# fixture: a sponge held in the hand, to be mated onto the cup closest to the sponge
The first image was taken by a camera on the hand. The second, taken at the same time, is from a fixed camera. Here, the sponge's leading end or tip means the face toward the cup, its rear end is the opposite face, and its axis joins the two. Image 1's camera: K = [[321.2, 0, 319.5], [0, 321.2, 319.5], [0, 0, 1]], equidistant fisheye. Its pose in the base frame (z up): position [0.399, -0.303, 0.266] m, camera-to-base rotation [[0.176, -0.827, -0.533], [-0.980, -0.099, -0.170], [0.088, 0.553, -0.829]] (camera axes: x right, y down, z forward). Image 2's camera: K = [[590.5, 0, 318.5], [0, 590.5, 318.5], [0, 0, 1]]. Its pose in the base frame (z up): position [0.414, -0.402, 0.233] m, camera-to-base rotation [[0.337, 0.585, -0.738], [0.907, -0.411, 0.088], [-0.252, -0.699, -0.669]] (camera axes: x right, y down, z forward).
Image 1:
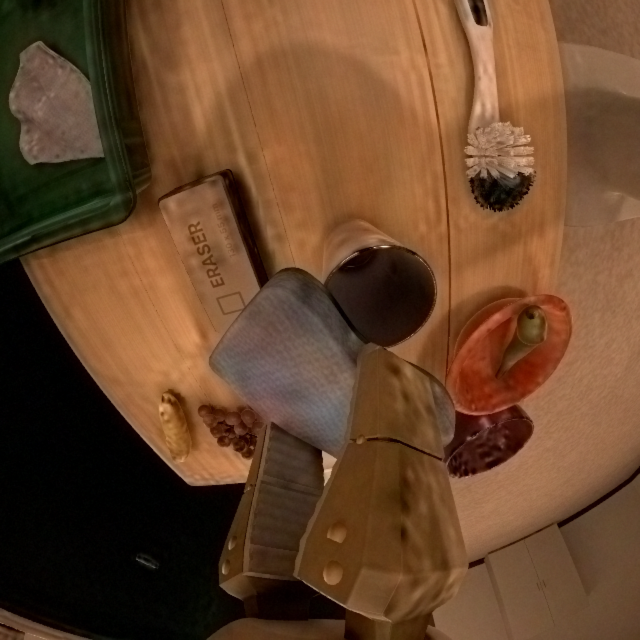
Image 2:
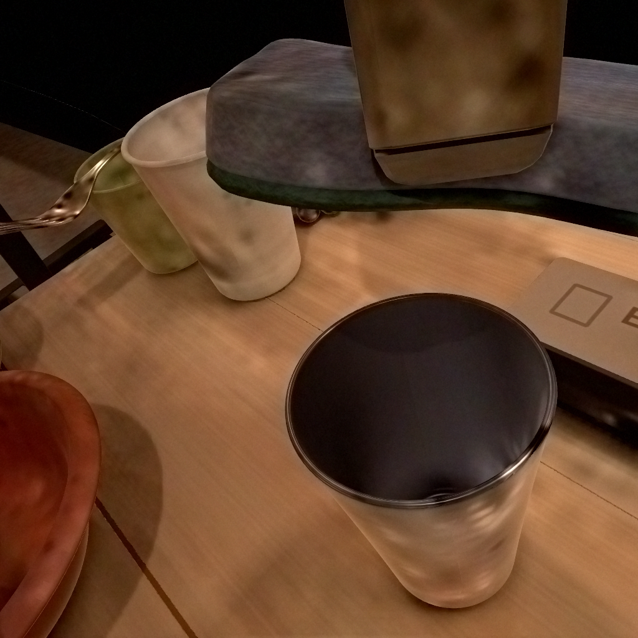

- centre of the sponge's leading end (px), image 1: x=339, y=378
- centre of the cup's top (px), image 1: x=380, y=303
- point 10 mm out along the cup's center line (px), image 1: x=385, y=312
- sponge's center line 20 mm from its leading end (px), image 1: x=331, y=408
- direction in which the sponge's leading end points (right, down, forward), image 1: [0.24, -0.53, 0.81]
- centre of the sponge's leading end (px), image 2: x=455, y=164
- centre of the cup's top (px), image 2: x=412, y=382
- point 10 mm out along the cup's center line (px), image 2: x=407, y=359
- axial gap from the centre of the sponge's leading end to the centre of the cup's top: 49.2 mm
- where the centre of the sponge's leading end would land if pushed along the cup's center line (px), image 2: x=470, y=304
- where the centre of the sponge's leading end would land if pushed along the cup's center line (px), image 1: x=328, y=322
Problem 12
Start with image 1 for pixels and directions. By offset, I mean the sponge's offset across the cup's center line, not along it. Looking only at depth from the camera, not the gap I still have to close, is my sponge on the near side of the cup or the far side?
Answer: It's on the far side.
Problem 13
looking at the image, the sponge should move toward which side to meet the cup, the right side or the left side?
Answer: the right side
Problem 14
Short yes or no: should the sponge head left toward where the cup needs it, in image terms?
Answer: No
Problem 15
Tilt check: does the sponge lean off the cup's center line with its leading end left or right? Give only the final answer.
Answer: right
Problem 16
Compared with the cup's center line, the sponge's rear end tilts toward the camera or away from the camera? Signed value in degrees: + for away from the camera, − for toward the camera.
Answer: -7
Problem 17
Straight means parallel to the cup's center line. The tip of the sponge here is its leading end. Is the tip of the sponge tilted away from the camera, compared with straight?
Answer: Yes
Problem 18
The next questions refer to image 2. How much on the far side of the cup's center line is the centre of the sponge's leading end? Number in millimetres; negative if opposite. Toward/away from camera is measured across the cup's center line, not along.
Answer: 27.2
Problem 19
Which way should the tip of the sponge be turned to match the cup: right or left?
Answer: Right
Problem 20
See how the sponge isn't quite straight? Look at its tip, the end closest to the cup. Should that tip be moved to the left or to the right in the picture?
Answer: Right
